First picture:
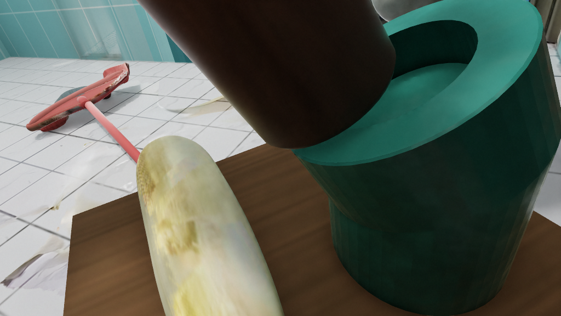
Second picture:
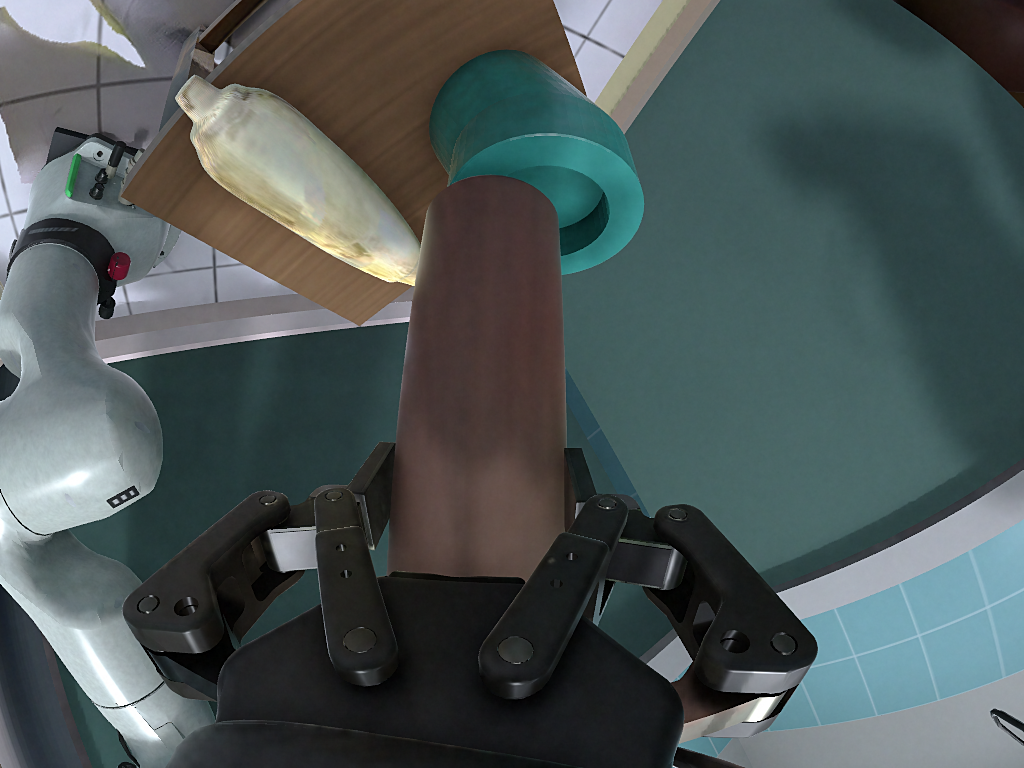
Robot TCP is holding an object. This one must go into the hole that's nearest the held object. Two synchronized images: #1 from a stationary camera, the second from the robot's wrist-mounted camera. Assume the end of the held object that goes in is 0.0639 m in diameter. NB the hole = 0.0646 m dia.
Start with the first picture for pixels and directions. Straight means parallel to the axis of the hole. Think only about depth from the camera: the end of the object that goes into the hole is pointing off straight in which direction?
Away from the camera
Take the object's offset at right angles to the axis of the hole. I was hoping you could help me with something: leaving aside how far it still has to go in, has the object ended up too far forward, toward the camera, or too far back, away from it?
back
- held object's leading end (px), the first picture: [324, 94]
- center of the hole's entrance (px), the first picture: [387, 71]
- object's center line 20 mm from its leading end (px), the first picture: [299, 57]
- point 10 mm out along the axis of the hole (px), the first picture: [376, 51]
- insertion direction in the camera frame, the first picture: [0.56, 0.67, 0.48]
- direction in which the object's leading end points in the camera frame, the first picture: [0.57, 0.63, 0.52]
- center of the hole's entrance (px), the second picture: [545, 216]
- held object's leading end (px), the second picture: [492, 219]
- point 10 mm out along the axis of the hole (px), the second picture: [545, 230]
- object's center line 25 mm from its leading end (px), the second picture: [490, 260]
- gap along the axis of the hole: 5 mm
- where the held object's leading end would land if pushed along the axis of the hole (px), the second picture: [492, 213]
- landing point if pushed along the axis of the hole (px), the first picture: [330, 103]
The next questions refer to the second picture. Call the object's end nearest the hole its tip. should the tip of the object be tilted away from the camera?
yes
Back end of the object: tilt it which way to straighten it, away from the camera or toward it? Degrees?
Toward the camera, 3.3°
